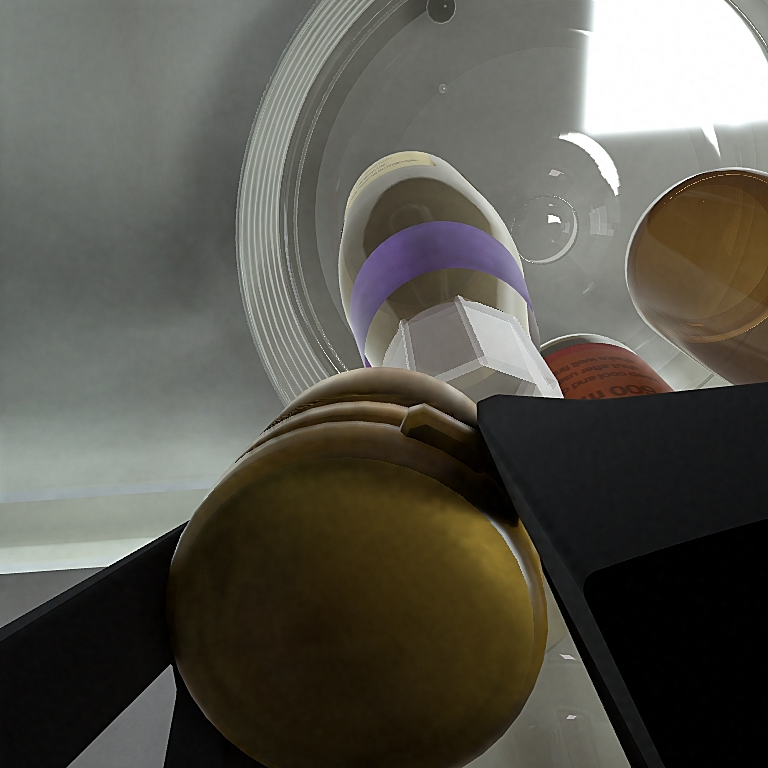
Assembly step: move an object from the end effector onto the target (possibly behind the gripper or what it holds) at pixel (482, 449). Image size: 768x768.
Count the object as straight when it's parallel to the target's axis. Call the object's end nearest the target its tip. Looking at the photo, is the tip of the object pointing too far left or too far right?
It's pointing too far right.
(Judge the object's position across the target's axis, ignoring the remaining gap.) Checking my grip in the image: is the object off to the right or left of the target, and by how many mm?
Left, 14.2 mm
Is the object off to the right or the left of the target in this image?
The left
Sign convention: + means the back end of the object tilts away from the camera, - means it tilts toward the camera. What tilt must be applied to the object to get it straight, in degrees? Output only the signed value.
+12
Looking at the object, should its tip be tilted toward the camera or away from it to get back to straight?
toward
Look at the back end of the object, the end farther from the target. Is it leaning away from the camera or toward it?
Toward it
